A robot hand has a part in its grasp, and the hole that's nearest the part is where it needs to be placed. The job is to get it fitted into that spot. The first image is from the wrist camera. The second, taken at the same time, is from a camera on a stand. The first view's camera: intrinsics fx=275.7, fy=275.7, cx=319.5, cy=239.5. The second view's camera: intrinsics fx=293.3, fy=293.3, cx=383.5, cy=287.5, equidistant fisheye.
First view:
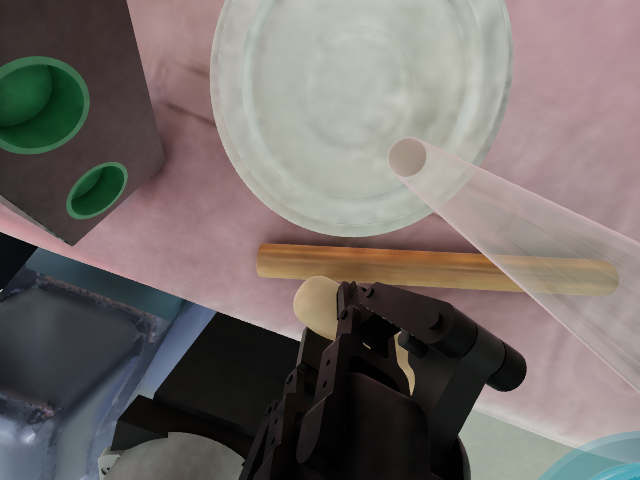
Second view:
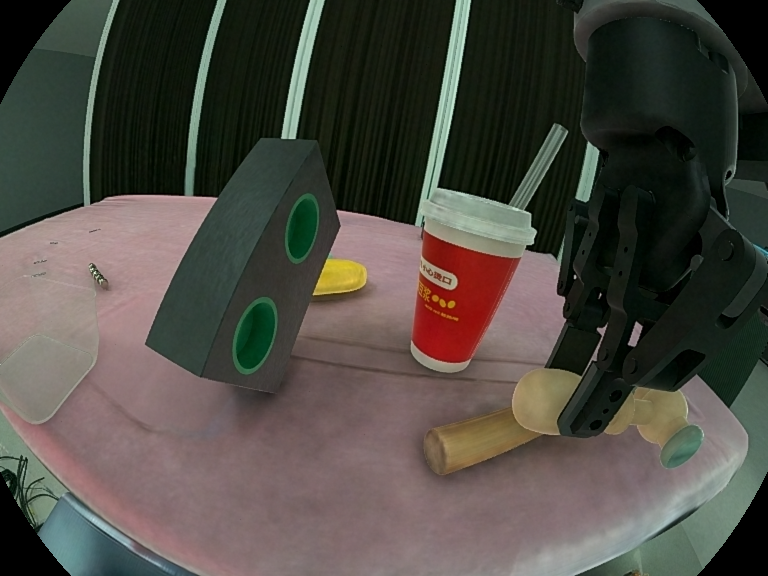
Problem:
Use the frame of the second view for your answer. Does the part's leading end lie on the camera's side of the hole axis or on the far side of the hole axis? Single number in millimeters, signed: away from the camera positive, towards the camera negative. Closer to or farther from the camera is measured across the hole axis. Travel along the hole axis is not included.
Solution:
13

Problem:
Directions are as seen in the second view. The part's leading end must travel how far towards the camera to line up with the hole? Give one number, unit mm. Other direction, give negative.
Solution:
13

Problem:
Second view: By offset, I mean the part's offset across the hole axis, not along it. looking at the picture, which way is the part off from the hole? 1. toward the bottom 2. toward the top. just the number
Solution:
2

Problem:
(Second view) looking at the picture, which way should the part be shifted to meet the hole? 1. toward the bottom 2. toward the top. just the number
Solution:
1

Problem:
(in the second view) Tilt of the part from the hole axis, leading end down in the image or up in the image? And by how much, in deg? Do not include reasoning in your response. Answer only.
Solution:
0°

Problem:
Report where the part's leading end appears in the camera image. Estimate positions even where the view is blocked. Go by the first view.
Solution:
(299, 289)

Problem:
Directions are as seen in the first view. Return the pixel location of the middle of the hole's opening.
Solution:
(99, 191)

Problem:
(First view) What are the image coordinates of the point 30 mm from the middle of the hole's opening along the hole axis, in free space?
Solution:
(146, 220)

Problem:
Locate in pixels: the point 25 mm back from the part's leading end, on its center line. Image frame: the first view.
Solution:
(331, 310)

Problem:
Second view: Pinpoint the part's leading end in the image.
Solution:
(516, 395)

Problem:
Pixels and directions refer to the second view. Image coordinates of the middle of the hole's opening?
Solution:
(257, 336)

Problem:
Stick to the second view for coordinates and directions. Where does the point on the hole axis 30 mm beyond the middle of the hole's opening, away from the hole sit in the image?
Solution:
(312, 355)

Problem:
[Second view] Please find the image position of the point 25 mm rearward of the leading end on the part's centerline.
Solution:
(558, 402)

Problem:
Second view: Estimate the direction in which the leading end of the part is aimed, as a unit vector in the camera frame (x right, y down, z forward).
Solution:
[-0.96, -0.23, 0.15]

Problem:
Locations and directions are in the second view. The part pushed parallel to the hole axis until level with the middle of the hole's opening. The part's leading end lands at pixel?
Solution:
(271, 330)

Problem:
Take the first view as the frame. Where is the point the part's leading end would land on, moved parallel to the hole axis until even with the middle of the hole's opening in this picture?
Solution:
(113, 170)
